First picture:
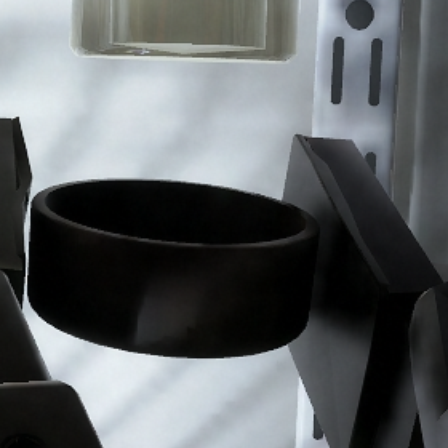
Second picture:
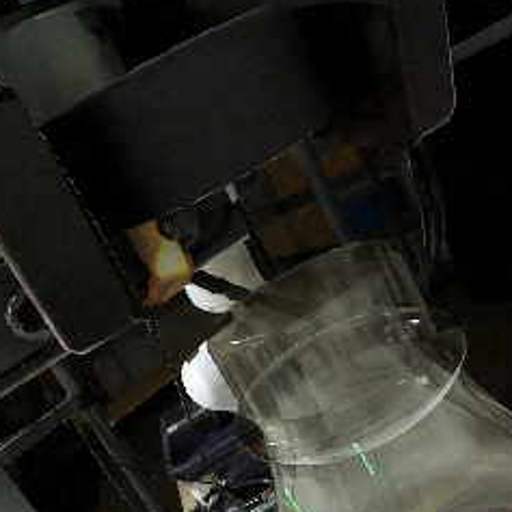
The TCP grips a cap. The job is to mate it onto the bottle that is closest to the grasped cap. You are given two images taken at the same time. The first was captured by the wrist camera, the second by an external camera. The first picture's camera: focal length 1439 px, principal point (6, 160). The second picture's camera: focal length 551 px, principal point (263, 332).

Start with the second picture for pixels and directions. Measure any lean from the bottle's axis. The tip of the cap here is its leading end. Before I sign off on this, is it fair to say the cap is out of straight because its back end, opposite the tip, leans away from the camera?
No

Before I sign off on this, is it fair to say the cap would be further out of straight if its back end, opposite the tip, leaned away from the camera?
No

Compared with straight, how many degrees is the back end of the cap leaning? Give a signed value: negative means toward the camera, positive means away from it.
-8°

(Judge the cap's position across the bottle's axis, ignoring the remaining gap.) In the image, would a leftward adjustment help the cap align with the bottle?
No

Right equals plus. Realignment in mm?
2.6 mm

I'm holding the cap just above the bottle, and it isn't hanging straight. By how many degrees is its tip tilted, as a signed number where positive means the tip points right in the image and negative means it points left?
-2°

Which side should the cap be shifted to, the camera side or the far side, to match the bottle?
The camera side, 4.4 mm.
